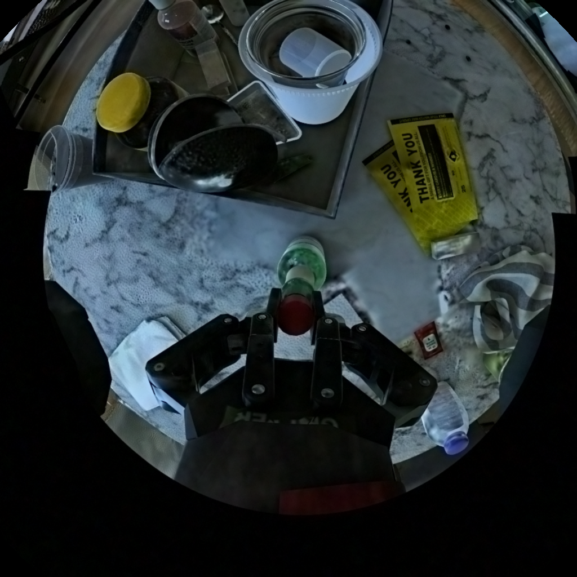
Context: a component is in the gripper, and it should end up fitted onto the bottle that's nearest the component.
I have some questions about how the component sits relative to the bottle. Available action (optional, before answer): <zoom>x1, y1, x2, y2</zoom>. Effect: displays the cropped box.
<zoom>250, 250, 350, 350</zoom>
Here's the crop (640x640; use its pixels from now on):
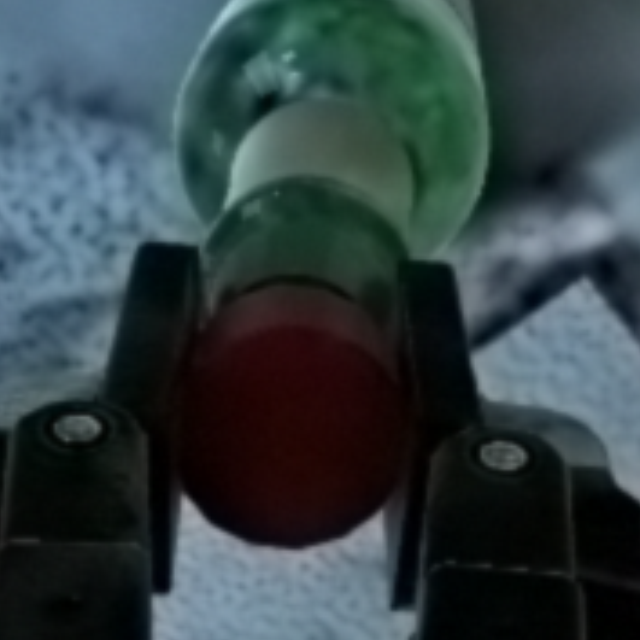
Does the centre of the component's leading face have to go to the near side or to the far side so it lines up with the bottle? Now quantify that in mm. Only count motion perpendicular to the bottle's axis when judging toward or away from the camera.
near side, 3.5 mm
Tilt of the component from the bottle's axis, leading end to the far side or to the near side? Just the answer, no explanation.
far side
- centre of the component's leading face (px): [290, 389]
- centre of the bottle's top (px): [294, 352]
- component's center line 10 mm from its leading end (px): [289, 423]
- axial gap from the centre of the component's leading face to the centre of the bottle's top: 1.6 mm
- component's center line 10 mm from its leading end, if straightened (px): [282, 429]
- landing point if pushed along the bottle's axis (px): [291, 383]
